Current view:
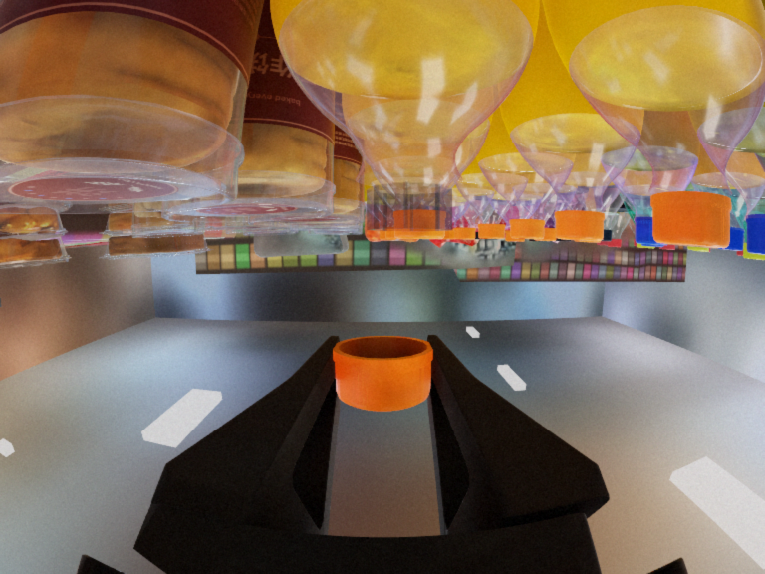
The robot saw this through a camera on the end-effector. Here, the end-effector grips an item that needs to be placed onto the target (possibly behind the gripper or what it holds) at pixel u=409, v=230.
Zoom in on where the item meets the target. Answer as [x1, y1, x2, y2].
[250, 200, 530, 480]
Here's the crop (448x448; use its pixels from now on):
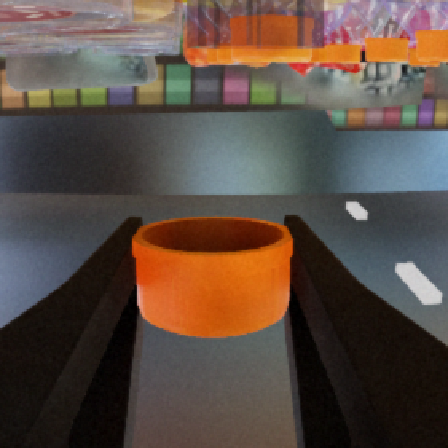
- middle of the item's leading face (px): (212, 233)
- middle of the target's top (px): (254, 47)
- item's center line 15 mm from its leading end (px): (213, 304)
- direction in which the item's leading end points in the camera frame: [-0.01, -1.00, -0.07]
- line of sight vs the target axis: 88°
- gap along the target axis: 35.8 mm
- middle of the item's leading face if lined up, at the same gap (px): (253, 229)
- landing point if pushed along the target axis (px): (212, 47)
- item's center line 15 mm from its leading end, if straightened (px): (212, 303)

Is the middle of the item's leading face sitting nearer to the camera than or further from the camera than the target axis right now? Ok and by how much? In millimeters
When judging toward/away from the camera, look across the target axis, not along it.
Can't tell exactly from this view: probably between 12.0 mm nearer and 13.0 mm further. A closer look or another angle would help.

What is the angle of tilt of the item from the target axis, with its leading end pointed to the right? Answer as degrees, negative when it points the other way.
0

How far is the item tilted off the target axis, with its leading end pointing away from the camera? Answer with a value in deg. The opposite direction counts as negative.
4

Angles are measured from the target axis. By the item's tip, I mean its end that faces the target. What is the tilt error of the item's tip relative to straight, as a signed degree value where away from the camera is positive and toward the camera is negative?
+4°
